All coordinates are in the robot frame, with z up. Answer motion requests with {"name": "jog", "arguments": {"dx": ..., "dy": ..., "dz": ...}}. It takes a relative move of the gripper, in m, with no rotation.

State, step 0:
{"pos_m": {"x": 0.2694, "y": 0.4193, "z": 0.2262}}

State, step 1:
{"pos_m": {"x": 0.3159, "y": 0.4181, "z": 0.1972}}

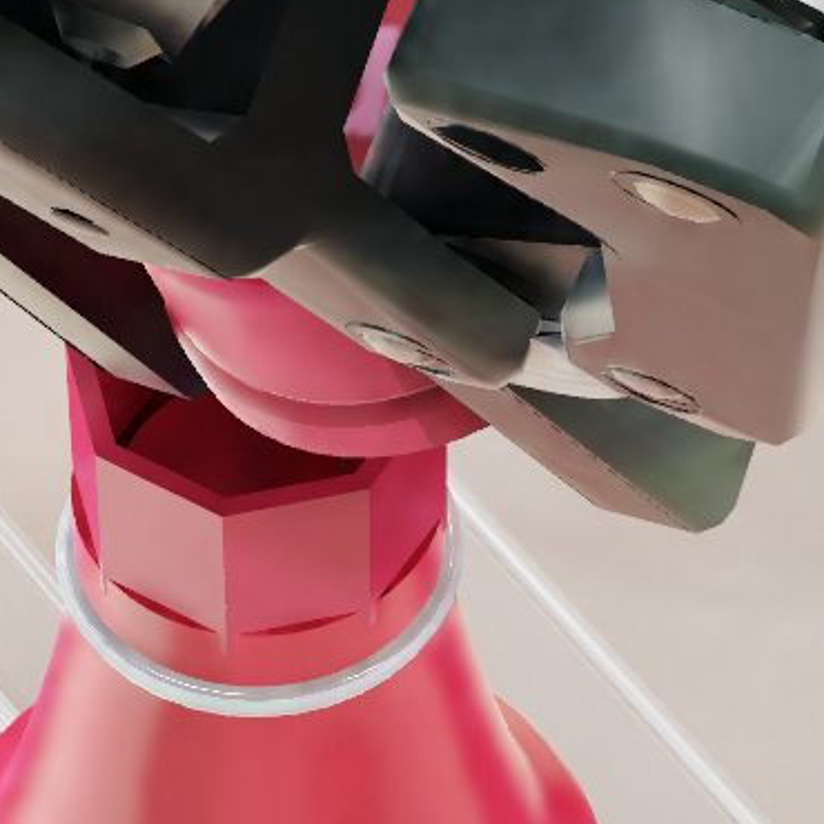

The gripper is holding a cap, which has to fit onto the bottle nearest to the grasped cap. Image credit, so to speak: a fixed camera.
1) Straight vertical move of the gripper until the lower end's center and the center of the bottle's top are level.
{"name": "jog", "arguments": {"dx": 0.0000, "dy": 0.0000, "dz": -0.0157}}

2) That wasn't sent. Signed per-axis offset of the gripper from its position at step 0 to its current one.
{"x": 0.0465, "y": -0.0012, "z": -0.0290}

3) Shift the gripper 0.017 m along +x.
{"name": "jog", "arguments": {"dx": 0.0170, "dy": 0.0000, "dz": 0.0000}}
